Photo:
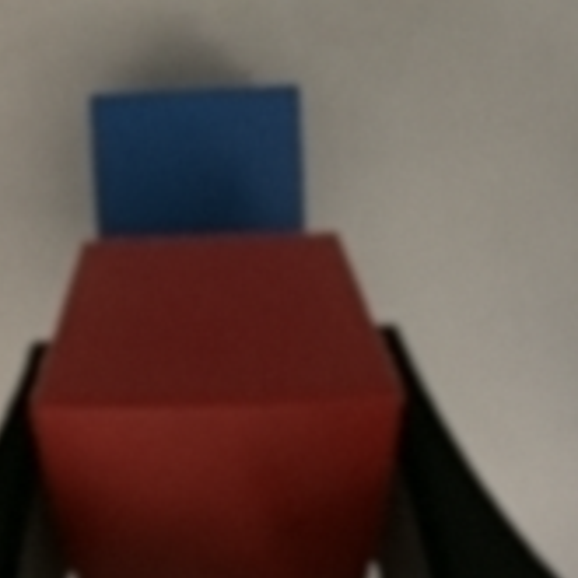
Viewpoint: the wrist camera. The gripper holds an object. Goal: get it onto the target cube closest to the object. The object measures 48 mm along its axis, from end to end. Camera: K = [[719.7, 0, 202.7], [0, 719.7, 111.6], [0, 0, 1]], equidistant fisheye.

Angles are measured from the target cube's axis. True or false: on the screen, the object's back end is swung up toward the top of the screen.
False

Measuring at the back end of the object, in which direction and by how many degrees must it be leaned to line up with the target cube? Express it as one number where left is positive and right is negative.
-3°

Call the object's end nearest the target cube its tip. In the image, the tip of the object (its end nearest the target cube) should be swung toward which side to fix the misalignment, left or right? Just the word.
left

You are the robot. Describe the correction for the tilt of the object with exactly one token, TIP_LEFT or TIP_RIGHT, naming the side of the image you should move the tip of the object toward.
TIP_LEFT

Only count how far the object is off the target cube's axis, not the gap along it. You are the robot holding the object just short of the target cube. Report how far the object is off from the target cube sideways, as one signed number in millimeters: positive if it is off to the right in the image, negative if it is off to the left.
+1.3 mm

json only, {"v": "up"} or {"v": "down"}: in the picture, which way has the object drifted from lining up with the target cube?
{"v": "down"}

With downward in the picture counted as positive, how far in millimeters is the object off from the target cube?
+25.7 mm

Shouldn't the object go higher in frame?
Yes
